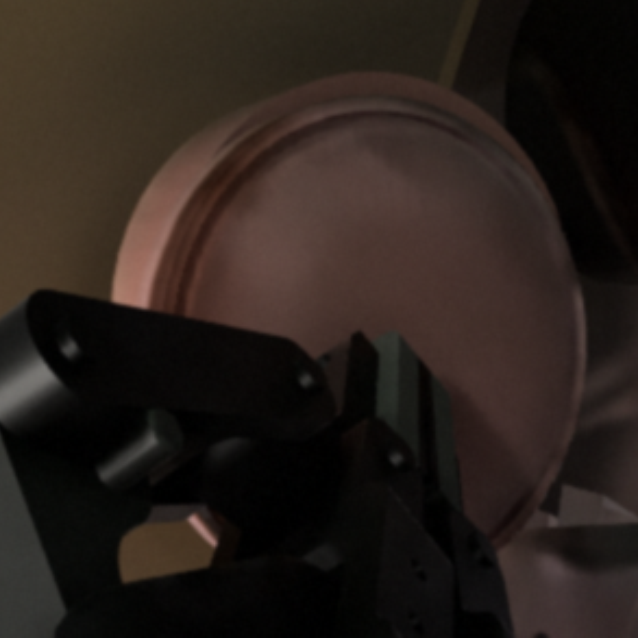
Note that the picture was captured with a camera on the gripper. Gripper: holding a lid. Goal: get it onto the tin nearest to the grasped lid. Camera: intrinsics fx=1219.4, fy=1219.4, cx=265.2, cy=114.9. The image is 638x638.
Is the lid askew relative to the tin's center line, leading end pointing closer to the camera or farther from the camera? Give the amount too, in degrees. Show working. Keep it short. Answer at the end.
Leading end at [359, 339]
10 mm back along its center line: [386, 340]
If it were straight, that would be at [385, 341]
The difference has a component of 1.5 px farther from the camera
At about 5.03 px/mm, that's 1.5 / 5.03 = 0.3 mm
Its tail end leans asin(0.3 / 10) = 2° that way, so its leading end points closer to the camera
So: 2° closer

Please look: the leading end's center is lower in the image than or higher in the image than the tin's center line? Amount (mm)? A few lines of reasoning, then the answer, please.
Leading end at [359, 339], tin at [383, 302]
Gap along the axis ≈ 3.7 mm
Pushed straight on, it lands at [350, 339]
Its miss has a component of 38.1 px down in the image
Scale that way ≈ 5.39 px/mm
Offset = 38.1 / 5.39 = 7.1 mm
So: 7.1 mm lower

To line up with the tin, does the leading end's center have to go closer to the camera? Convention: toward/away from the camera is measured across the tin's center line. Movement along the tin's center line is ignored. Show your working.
Leading end at [359, 339], tin at [383, 302]
Gap along the axis ≈ 3.7 mm
Pushed straight on, it lands at [350, 339]
Its miss has a component of 32.4 px closer to the camera
Scale that way ≈ 4.74 px/mm
Offset = 32.4 / 4.74 = 6.8 mm
So: No

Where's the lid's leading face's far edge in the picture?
[558, 346]

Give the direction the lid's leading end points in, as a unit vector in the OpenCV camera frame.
[-0.41, 0.15, 0.90]

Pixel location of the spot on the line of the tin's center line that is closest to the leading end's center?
[393, 302]

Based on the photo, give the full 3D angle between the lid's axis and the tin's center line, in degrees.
2
